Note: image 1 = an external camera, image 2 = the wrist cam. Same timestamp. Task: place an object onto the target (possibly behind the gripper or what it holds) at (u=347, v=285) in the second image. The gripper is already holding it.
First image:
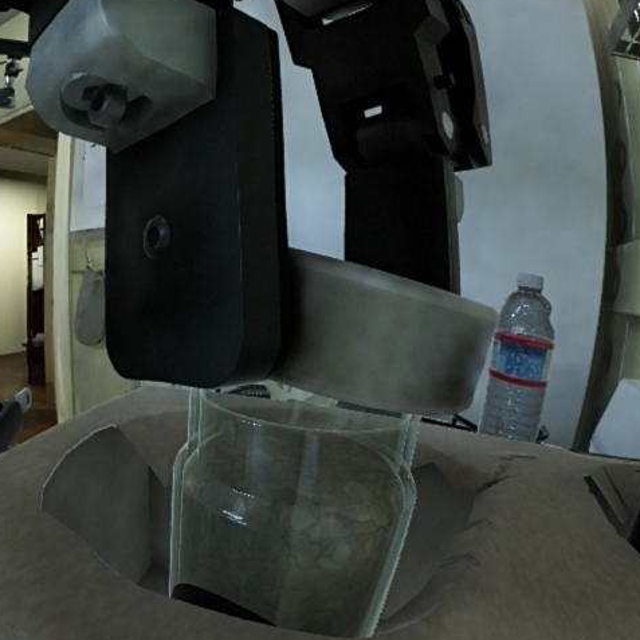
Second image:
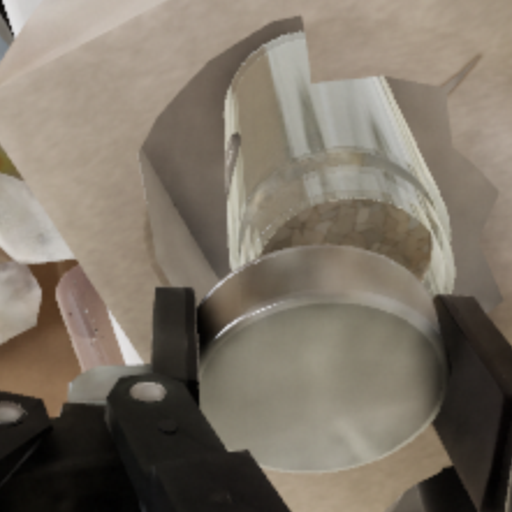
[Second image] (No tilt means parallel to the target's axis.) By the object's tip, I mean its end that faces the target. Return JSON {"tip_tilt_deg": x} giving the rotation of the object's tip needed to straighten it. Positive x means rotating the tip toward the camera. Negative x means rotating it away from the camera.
{"tip_tilt_deg": -9}
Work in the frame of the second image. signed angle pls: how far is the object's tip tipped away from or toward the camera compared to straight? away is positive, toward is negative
-9°
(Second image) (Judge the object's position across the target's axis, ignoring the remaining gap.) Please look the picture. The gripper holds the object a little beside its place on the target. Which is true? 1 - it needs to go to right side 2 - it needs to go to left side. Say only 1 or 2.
1
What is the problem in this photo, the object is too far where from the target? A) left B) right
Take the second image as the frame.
A
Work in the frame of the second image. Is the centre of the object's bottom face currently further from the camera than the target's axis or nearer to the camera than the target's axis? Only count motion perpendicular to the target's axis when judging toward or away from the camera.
Further
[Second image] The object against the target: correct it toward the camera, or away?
toward the camera
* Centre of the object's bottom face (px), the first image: (321,349)
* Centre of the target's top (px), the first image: (306,393)
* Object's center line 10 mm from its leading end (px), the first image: (338,281)
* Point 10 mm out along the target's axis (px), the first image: (313,334)
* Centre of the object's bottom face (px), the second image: (310,341)
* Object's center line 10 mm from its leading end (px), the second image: (317,381)
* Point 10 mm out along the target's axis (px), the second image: (354,314)
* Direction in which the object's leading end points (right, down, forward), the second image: [-0.01, -0.66, 0.76]
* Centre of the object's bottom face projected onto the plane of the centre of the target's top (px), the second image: (306,314)
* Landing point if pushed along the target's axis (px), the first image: (314,410)
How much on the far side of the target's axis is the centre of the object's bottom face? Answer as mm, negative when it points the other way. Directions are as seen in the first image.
-9.4
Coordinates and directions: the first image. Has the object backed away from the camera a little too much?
No
